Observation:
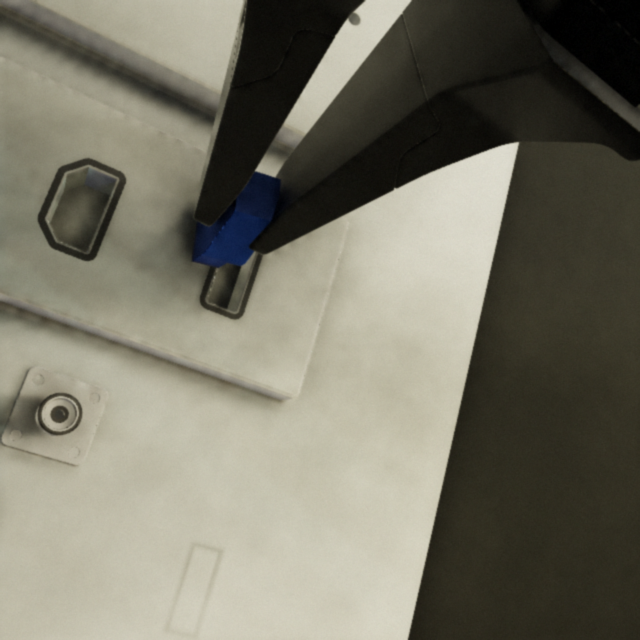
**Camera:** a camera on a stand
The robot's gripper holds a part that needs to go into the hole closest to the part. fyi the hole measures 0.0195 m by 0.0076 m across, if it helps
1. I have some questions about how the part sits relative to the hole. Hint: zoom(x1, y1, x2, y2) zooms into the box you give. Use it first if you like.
zoom(80, 110, 360, 390)
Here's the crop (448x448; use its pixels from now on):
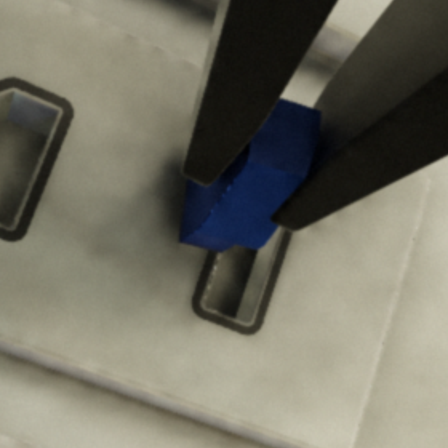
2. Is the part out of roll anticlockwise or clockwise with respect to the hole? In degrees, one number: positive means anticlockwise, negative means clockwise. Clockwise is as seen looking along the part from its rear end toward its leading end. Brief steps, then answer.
Across its leading end, its midline runs from (186, 182) to (228, 194)
Matched to the hole, that would run from (187, 178) to (228, 198)
So it's rolled about 11° anticlockwise
So: 11
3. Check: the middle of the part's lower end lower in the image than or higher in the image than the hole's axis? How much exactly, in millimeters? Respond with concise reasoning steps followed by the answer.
Leading end at (207, 188), hole at (246, 255)
Gap along the axis ≈ 3.0 mm
Pushed straight in, it lands at (202, 194)
Its miss has a component of 55.9 px toward the top of the picture
Scale that way ≈ 6.52 px/mm
Offset = 55.9 / 6.52 = 8.6 mm
So: 8.6 mm higher
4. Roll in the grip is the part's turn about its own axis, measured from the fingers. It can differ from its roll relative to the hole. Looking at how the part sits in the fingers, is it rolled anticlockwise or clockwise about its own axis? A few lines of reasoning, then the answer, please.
Across its leading end, its midline runs from (186, 182) to (228, 194)
Square in the fingers, that would run from (187, 178) to (227, 199)
So it's rolled about 12° anticlockwise
So: anticlockwise
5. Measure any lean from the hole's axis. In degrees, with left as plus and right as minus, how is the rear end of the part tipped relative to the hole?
-8°
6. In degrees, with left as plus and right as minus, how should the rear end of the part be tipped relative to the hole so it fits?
+8°
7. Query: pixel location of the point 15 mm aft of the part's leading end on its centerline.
(250, 159)
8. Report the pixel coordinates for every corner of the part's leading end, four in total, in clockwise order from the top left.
(194, 124), (236, 137), (221, 253), (178, 242)
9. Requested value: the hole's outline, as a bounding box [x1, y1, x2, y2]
[202, 187, 288, 324]
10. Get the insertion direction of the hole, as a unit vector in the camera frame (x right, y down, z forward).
[-0.40, 0.16, 0.90]
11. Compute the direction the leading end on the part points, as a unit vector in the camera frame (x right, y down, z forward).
[-0.52, 0.15, 0.84]
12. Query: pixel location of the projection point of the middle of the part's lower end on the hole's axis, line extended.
(252, 250)
